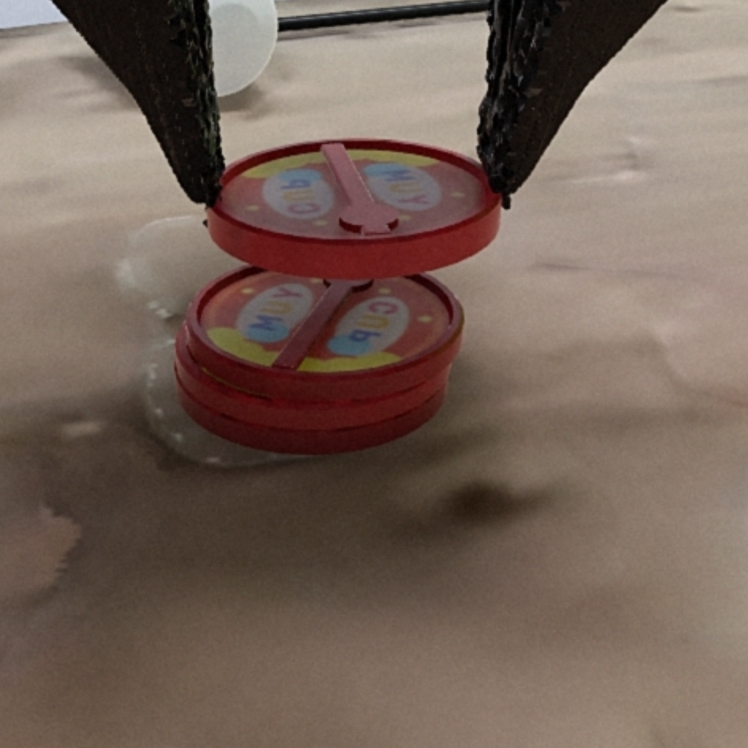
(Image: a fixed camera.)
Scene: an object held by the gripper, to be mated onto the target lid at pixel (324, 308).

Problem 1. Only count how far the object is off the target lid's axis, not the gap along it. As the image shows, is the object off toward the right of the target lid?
Yes
